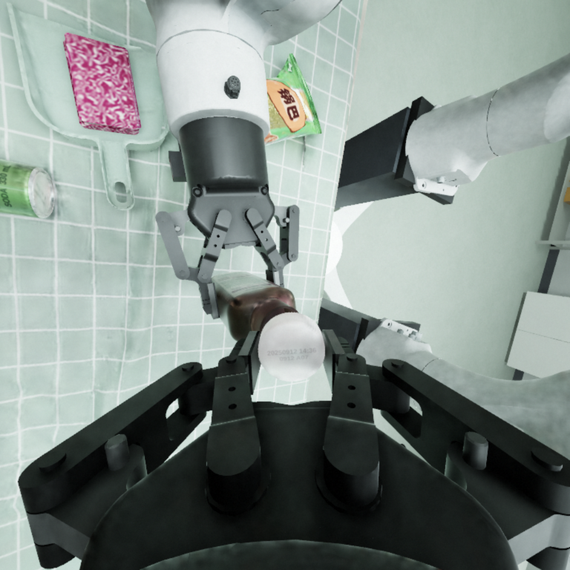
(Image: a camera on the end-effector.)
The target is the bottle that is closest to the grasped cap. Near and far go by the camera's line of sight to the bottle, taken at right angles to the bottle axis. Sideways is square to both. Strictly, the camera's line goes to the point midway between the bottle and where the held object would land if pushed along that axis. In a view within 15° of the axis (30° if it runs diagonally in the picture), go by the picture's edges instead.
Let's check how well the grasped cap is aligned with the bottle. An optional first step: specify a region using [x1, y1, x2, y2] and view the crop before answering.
[230, 280, 340, 390]
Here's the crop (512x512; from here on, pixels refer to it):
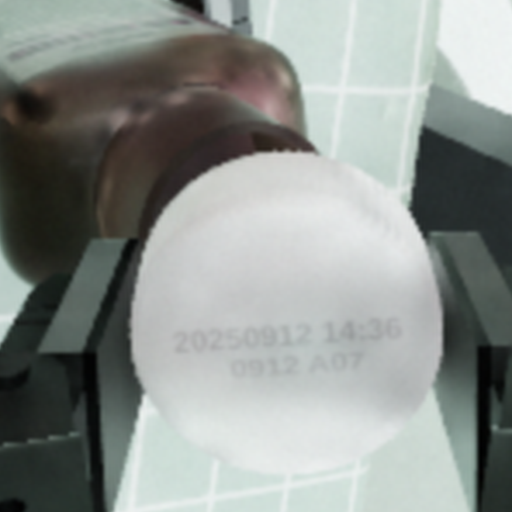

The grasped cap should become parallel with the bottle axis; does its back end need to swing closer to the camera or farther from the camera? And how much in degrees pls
Farther, 17°

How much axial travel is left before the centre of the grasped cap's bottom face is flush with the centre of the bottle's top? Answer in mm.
15.8 mm

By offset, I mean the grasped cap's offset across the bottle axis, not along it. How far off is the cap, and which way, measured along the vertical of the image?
2.3 mm toward the bottom

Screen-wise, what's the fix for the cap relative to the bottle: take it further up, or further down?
Take it further up on the screen.

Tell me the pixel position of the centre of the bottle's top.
(241, 229)

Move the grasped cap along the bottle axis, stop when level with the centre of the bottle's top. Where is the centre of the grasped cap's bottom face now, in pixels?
(238, 246)

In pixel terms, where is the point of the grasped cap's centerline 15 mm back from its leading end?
(286, 343)

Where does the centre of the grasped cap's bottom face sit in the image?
(285, 285)

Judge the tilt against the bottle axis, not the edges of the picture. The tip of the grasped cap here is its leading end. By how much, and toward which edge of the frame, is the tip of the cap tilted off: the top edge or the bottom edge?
21° toward the top edge

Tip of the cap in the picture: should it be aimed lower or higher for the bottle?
lower

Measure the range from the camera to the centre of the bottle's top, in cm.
16.9 cm

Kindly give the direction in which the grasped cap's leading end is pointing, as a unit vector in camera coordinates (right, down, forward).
[0.02, -0.26, 0.97]

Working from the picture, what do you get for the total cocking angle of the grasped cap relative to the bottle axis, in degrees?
27°
